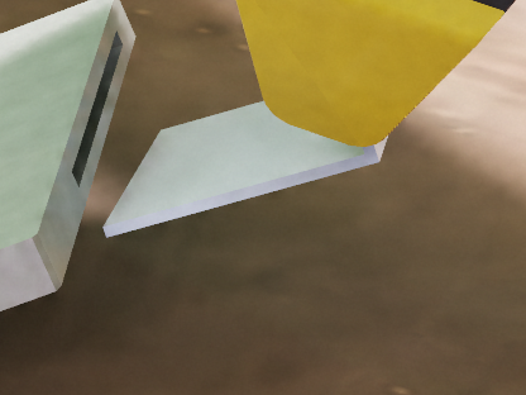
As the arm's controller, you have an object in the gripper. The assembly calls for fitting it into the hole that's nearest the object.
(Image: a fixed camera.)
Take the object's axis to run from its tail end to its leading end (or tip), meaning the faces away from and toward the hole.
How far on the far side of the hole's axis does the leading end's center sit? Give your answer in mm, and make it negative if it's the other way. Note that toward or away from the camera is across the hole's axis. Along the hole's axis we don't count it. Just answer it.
-3
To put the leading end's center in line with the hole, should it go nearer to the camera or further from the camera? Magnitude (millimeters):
Further, 3 mm
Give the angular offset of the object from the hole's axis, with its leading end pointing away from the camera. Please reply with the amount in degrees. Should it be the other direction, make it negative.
-1
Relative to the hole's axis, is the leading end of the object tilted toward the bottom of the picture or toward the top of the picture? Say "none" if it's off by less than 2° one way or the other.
Up
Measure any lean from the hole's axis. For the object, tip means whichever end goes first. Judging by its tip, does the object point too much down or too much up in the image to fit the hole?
up
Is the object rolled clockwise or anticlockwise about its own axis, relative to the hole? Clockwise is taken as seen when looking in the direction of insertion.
Clockwise
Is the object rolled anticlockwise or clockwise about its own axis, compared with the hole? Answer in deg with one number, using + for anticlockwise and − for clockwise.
-8
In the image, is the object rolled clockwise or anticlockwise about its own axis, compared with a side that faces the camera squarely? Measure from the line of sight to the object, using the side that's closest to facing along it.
Anticlockwise
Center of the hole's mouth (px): (98,104)
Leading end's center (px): (134,181)
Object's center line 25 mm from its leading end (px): (306,130)
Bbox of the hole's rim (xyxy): [71, 30, 122, 187]
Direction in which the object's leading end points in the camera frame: [-0.94, 0.28, 0.19]
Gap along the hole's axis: 2 mm
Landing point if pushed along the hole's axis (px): (122,185)
